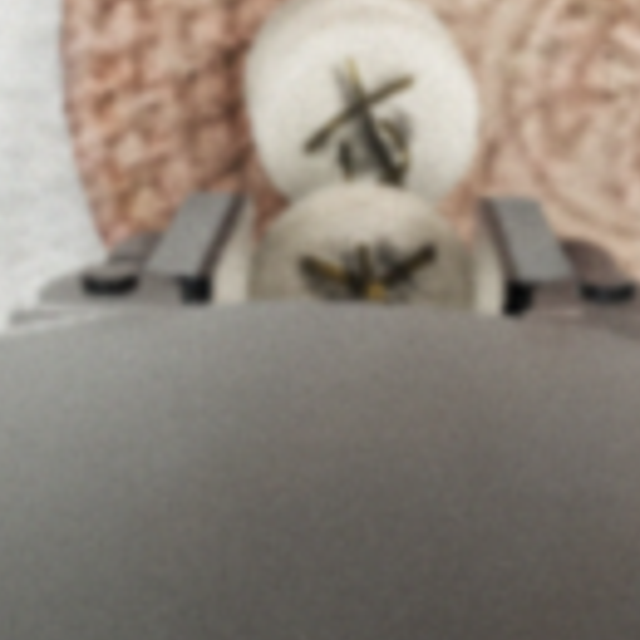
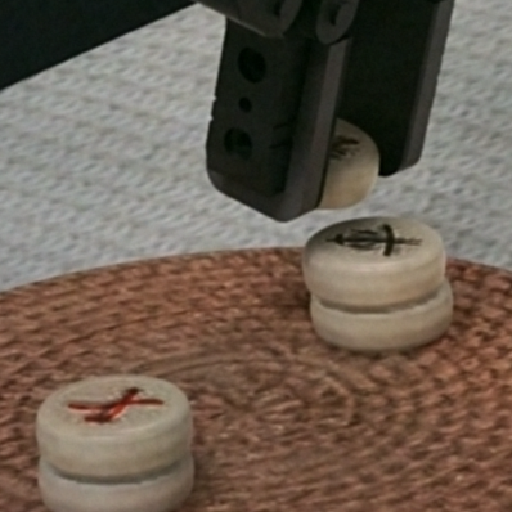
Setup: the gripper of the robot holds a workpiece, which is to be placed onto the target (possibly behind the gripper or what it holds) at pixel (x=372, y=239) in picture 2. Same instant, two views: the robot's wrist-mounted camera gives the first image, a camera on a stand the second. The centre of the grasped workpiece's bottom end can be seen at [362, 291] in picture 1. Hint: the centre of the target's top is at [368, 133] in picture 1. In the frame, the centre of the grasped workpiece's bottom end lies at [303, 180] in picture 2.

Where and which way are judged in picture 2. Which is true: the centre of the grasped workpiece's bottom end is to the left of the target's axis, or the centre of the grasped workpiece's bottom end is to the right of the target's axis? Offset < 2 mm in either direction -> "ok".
Left
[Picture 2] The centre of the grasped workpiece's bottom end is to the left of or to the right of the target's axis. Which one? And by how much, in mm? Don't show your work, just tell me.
Left, 12.1 mm
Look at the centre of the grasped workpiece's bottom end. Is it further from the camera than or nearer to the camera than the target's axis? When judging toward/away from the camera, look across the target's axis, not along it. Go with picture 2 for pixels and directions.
Further
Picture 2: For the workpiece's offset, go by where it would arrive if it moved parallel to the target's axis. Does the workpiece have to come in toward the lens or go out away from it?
in
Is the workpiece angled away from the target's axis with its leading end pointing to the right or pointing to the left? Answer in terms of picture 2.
Left
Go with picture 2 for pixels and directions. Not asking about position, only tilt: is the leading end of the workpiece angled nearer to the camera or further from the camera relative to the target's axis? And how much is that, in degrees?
Further, 5°
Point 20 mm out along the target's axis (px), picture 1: [378, 213]
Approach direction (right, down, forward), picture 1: [-0.10, -0.50, 0.86]
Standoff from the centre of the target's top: 8.4 mm
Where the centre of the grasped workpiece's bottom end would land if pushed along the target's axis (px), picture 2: [306, 222]
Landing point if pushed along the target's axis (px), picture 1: [358, 255]
